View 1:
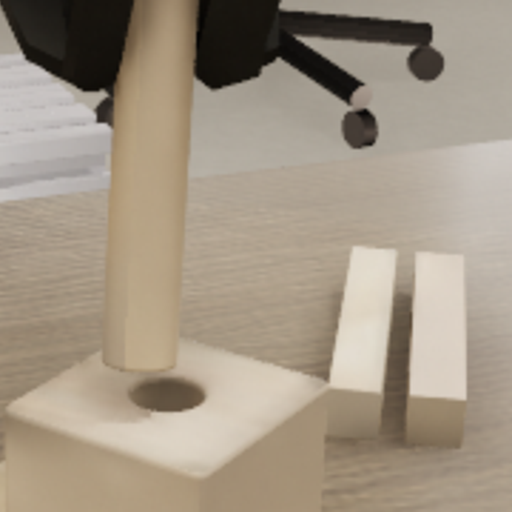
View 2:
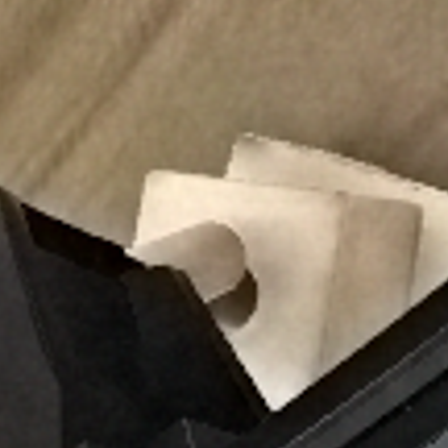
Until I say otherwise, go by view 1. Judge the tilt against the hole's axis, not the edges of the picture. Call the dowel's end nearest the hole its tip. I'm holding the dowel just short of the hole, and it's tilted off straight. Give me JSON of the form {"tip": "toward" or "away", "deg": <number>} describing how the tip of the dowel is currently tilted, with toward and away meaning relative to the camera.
{"tip": "toward", "deg": 13}
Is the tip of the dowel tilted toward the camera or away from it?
toward
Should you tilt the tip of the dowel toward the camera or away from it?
away
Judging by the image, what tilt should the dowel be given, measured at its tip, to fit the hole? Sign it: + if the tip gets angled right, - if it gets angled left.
2°
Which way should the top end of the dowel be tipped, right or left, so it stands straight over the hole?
It should be tipped left.
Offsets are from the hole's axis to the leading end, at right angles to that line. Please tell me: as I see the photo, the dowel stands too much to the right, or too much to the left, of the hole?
Too much to the left
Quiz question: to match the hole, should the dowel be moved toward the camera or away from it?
Away from it
